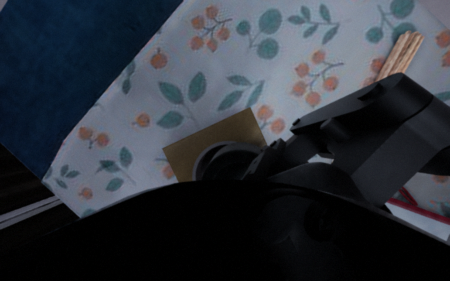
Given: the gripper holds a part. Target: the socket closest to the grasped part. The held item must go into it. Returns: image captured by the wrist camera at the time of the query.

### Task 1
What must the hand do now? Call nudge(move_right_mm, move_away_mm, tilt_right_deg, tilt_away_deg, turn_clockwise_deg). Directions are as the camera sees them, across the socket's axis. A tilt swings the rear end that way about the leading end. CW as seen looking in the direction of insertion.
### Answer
nudge(-14.9, 2.9, 5, 5, 0)

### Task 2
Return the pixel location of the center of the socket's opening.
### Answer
(228, 177)

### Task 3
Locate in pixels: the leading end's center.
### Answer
(241, 176)

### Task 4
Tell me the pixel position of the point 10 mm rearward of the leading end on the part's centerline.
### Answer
(241, 178)

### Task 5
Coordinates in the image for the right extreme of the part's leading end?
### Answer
(276, 176)

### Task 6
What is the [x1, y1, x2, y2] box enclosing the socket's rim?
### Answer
[195, 144, 262, 209]

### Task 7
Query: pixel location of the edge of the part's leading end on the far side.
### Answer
(242, 210)

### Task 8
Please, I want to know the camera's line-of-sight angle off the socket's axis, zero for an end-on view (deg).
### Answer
19.2°

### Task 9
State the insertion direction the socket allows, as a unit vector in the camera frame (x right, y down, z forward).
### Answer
[0.06, -0.07, 1.00]

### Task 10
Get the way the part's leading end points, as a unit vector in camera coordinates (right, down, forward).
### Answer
[0.14, 0.01, 0.99]

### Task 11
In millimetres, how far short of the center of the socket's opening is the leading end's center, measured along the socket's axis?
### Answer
Hard to tell from this far: roughly 0 to 15 mm. A closer look would help.

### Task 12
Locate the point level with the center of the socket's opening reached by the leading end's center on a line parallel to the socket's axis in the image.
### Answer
(240, 174)

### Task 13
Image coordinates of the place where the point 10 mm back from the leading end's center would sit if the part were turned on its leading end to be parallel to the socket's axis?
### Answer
(241, 179)

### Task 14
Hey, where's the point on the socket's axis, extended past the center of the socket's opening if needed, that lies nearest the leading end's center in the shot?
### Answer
(228, 179)
